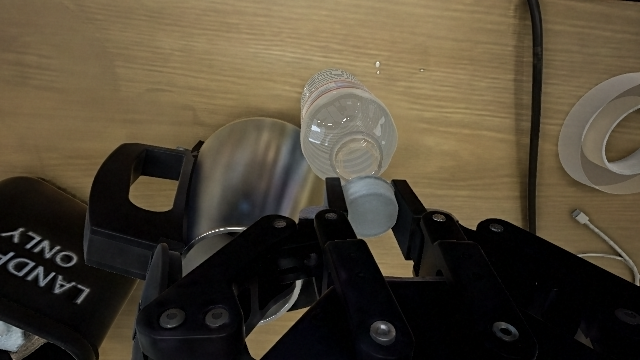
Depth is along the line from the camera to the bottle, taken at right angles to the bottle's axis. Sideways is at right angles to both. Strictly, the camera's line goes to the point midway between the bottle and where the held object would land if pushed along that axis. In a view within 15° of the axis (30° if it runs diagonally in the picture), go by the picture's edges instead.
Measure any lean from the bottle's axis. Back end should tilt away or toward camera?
toward

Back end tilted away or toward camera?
away

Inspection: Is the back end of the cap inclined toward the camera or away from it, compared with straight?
The back end is inclined 8.2° away from the camera.

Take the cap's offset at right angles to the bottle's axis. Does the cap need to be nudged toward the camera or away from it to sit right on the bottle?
Toward it

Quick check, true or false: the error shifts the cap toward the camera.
False

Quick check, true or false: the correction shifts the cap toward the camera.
True

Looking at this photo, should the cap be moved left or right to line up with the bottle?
It should be moved right.

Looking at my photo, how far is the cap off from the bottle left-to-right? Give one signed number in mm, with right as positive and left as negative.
-4 mm

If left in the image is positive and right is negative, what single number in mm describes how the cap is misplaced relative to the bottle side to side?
+4 mm
